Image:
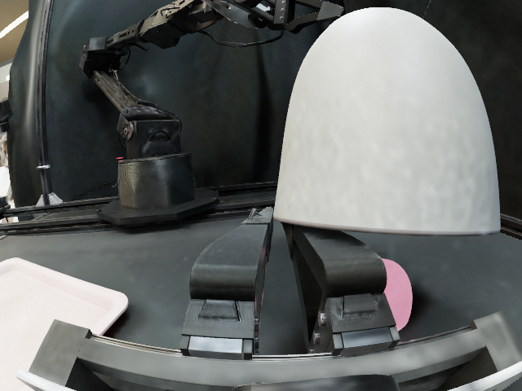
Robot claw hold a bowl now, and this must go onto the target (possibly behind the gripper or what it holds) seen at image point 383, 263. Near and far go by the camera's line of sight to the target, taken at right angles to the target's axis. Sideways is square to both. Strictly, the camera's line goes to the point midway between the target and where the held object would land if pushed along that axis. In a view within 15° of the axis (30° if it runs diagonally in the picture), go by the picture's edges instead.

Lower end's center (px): [386, 225]
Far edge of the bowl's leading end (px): [387, 220]
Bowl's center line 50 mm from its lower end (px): [388, 134]
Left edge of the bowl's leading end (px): [281, 218]
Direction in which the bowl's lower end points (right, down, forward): [-0.06, 1.00, -0.03]
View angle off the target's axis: 64°
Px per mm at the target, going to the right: 1.7
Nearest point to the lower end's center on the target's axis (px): [387, 223]
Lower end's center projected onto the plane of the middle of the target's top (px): [382, 265]
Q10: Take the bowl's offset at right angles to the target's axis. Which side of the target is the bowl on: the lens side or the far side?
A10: the lens side
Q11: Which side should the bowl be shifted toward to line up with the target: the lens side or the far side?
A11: the far side
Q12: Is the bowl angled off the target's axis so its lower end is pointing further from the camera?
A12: No
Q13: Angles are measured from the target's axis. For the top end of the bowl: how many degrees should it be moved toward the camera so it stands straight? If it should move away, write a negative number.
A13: +15°
